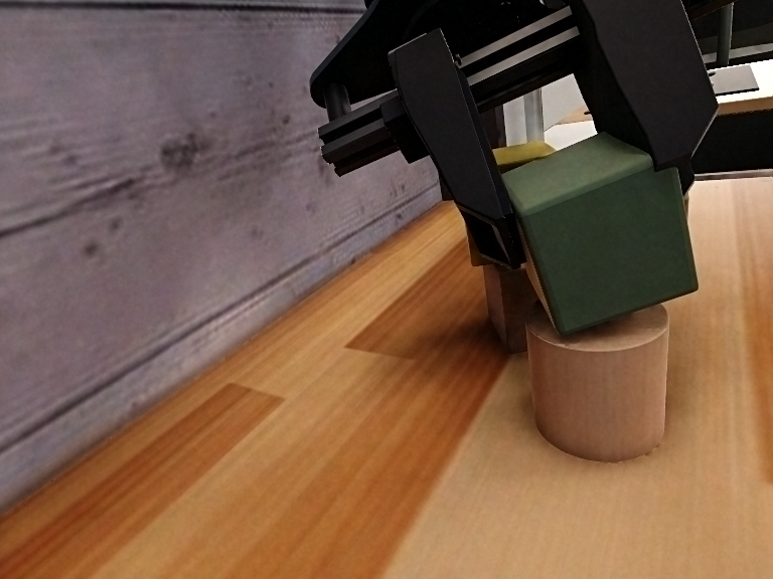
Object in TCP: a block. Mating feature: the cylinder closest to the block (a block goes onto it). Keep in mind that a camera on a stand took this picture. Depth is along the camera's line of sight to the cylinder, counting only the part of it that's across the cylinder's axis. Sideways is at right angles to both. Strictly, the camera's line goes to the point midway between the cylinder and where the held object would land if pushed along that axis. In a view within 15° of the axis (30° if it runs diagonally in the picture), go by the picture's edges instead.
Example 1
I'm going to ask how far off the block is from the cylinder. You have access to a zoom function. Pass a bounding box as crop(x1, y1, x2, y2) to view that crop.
crop(450, 100, 770, 420)
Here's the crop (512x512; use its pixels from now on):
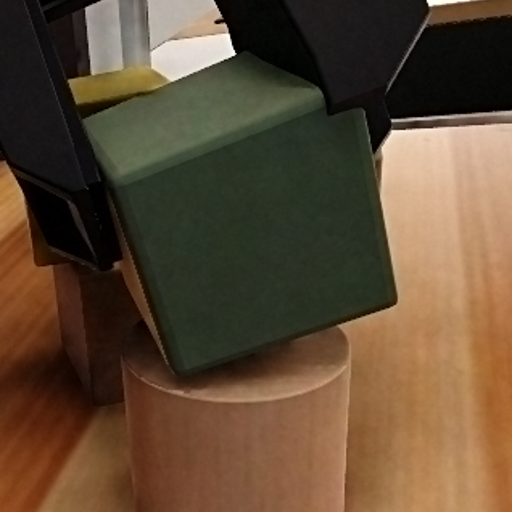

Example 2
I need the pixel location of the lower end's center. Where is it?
(243, 294)

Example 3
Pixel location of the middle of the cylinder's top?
(229, 342)

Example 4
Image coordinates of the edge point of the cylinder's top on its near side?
(229, 400)

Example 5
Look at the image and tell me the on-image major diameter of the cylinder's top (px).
232 px

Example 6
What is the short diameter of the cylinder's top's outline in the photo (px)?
103 px

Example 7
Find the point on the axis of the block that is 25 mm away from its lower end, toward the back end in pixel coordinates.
(195, 125)

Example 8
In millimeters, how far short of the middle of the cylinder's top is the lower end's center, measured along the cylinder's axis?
5.4 mm

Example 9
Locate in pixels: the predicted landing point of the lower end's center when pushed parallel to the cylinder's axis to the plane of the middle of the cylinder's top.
(244, 328)

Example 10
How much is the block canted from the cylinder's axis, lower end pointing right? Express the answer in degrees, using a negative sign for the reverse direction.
12

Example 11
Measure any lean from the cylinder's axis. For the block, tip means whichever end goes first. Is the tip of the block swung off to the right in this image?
Yes.

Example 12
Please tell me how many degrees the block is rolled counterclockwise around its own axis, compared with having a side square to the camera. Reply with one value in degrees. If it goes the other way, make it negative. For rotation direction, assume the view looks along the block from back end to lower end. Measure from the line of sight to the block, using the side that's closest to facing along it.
12

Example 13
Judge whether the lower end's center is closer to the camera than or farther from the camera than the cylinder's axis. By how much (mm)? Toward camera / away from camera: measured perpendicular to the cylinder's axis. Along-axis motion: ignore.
farther, 3.8 mm

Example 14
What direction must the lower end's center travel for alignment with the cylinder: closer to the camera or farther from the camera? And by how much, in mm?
closer, 3.8 mm

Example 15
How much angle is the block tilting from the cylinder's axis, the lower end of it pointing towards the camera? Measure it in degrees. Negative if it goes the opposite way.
-5

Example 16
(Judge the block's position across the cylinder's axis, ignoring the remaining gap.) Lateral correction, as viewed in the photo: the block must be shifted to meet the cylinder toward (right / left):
Left

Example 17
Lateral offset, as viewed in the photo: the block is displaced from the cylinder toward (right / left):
Right

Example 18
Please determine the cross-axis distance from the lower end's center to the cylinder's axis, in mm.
4.2 mm
